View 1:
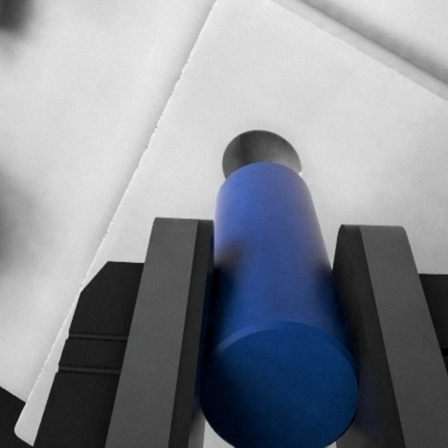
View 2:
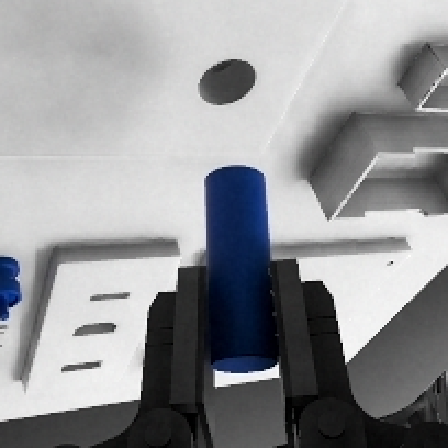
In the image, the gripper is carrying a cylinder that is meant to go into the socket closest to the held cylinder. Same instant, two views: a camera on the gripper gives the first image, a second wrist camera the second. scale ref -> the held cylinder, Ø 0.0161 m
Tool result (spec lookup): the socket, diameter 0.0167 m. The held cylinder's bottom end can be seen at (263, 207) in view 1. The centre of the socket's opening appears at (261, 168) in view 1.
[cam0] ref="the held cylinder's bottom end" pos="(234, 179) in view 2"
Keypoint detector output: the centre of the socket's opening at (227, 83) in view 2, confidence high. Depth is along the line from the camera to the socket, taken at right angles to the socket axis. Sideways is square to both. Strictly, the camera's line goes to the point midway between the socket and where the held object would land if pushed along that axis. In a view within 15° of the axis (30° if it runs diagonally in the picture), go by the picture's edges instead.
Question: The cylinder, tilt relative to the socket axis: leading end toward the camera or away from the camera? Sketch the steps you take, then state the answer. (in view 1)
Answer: Leading end at (263, 207)
30 mm back along its center line: (271, 297)
If it were straight, that would be at (208, 311)
The difference has a component of 37.9 px toward the camera
At about 6.33 px/mm, that's 37.9 / 6.33 = 6.0 mm
Its back end leans asin(6.0 / 30) = 12° that way, so its leading end points away from the camera
=> Away

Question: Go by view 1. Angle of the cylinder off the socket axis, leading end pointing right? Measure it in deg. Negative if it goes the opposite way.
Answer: -11

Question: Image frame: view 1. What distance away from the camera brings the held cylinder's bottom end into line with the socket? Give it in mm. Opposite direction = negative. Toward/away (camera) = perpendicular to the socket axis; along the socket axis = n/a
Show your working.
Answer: View 1: leading end at (263, 207), socket at (261, 168)
View 2: leading end at (234, 179), socket at (227, 83)
Let g be the gap along the axis, d the offset away from view 1's camera, and s the offset to the right in view 1
s ≈ 3.9 mm
In view 1 it looks 5.2 mm out along the axis: 0.46 g + 0.89 d - 0.03 s = 5.2
In view 2 it looks 23.8 mm out along the axis: 0.73 g - 0.56 d - 0.4 s = 23.8
Solving: g = 28.2 mm, d = -8.6 mm
=> +8.6
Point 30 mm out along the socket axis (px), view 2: (261, 162)
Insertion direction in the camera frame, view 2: [-0.29, -0.78, 0.55]
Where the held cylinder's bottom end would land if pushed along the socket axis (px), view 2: (205, 105)
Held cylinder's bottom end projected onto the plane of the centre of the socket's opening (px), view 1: (296, 145)

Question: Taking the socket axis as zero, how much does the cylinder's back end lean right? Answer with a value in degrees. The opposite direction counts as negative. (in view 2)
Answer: -16
